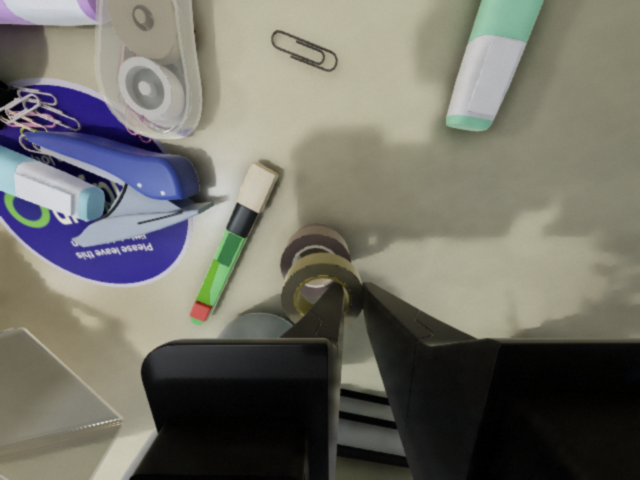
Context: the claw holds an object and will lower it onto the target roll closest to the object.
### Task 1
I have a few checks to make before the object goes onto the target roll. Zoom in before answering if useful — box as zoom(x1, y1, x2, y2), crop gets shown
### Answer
zoom(240, 170, 400, 330)
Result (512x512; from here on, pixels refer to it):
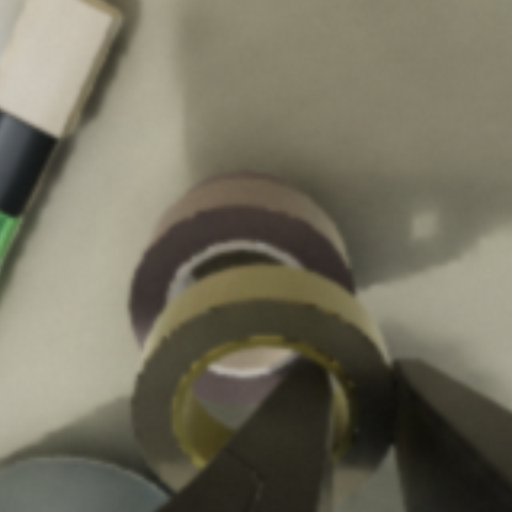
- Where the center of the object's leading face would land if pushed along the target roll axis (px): (263, 312)
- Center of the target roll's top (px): (242, 311)
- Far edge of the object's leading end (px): (262, 471)
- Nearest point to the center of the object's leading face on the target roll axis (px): (240, 373)
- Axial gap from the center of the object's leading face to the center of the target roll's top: 19.3 mm
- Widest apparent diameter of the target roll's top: 228 px
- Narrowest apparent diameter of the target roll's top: 199 px
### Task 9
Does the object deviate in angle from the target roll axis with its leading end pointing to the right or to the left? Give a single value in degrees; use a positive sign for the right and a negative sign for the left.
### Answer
0
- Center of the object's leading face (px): (264, 373)
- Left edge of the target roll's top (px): (127, 310)
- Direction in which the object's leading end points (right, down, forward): [0.00, -0.37, 0.93]
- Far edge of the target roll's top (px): (242, 407)
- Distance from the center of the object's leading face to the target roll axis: 3.8 mm
